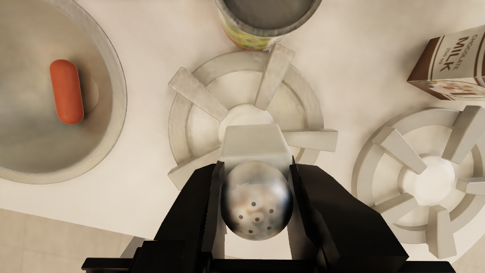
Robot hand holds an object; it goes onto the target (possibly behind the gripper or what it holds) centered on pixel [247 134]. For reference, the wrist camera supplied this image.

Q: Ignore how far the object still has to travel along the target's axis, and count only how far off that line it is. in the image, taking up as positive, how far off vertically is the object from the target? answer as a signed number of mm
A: -3.1 mm

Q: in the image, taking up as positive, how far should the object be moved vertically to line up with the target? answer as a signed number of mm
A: +3.1 mm

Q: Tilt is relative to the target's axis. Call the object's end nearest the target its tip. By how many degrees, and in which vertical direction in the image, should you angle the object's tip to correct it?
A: 2° down

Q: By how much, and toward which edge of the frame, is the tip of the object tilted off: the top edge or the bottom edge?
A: 2° toward the top edge

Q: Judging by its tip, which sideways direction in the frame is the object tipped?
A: Right
